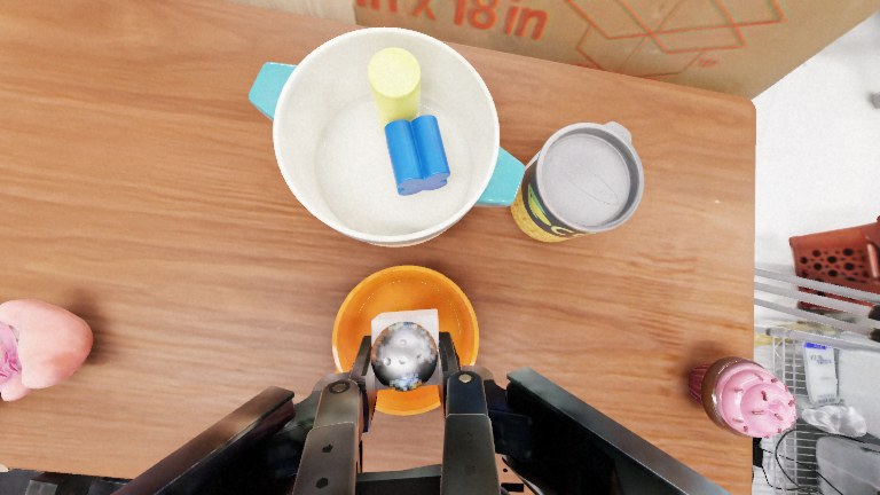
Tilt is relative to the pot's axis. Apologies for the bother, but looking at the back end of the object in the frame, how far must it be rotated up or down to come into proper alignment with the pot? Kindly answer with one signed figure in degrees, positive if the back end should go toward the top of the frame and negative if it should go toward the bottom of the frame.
-5.4°

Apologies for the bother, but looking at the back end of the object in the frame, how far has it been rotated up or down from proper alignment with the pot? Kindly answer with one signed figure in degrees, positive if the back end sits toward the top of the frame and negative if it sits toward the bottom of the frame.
+5.4°

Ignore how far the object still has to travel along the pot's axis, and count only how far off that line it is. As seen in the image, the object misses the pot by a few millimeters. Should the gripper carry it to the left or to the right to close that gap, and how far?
To the left, 2.2 mm

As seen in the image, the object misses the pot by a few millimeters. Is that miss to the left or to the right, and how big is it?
To the right, 2.2 mm
